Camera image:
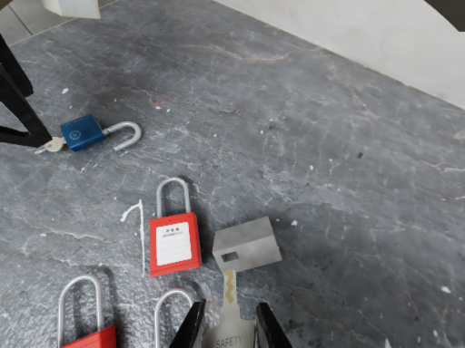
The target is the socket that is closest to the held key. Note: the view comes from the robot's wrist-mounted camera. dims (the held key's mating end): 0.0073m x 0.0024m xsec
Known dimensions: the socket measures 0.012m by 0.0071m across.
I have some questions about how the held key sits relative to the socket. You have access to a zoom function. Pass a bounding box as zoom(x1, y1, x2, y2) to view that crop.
zoom(160, 190, 290, 320)
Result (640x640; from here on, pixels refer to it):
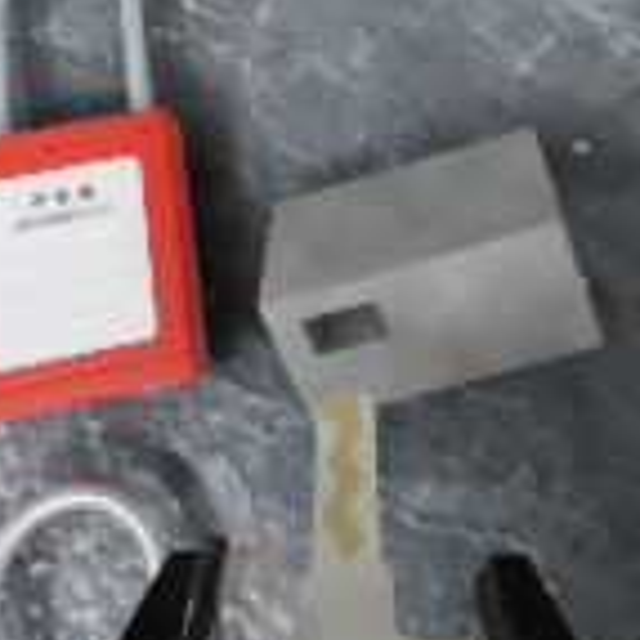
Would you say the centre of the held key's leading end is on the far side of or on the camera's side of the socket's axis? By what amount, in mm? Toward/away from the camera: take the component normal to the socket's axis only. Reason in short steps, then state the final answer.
Leading end at (343, 398), socket at (345, 328)
Gap along the axis ≈ 20.3 mm
Pushed straight in, it lands at (348, 288)
Its miss has a component of 40.4 px towards the camera
Scale that way ≈ 5.51 px/mm
Offset = 40.4 / 5.51 = 7.3 mm
Answer: camera's side, 7.3 mm
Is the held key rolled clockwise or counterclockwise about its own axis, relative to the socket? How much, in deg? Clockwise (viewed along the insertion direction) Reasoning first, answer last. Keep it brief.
Across its leading end, its midline runs from (317, 405) to (370, 391)
Matched to the socket, that would run from (318, 406) to (369, 391)
So it's rolled about 2° clockwise
Answer: clockwise, 2 degrees
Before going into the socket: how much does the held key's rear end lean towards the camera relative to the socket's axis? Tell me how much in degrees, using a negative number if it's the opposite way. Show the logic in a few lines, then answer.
If it were straight, the held key would be seen about 45° from end-on
It's seen about 46° from end-on
Its rear end leans 46 - 45 = 1° away from the camera, so its leading end points towards the camera
Answer: -1
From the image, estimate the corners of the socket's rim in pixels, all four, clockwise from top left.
(300, 321), (375, 299), (391, 336), (316, 357)
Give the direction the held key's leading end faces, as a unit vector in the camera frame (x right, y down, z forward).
[-0.01, -0.32, 0.95]
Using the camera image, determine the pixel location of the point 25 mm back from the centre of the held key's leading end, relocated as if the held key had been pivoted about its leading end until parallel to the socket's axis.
(336, 596)
